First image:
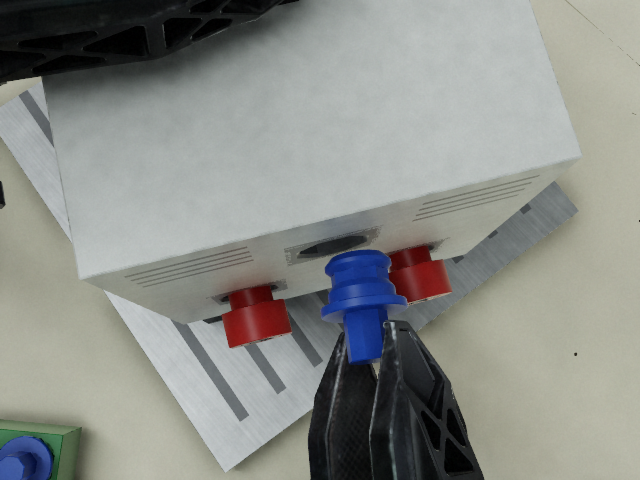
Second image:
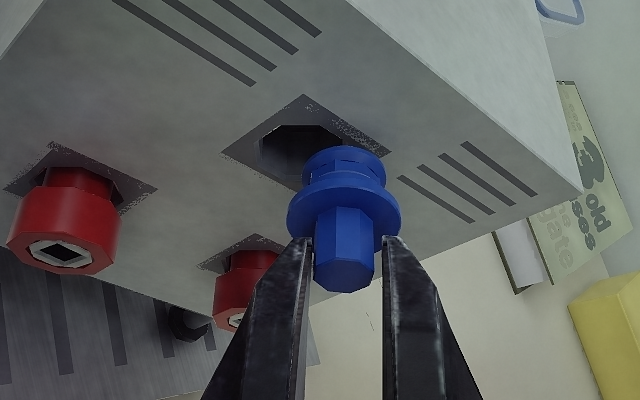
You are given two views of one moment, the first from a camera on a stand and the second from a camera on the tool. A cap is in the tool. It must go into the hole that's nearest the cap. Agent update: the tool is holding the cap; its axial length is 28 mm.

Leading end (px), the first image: (356, 257)
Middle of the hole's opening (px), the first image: (331, 246)
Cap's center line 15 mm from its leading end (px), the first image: (364, 312)
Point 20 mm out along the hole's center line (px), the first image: (349, 315)
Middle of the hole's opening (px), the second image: (301, 153)
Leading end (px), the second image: (343, 170)
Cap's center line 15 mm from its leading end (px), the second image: (343, 223)
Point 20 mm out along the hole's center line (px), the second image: (299, 230)
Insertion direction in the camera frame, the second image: [0.00, -0.84, 0.54]
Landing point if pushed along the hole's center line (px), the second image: (343, 147)
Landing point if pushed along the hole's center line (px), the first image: (351, 236)

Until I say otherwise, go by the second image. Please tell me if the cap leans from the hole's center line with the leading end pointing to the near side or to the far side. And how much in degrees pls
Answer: 9° to the far side

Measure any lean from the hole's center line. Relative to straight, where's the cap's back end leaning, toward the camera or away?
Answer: It's leaning toward the camera.

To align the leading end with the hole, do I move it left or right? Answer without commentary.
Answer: Left

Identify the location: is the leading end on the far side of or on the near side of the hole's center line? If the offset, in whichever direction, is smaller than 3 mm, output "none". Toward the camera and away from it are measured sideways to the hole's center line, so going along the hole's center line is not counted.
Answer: none
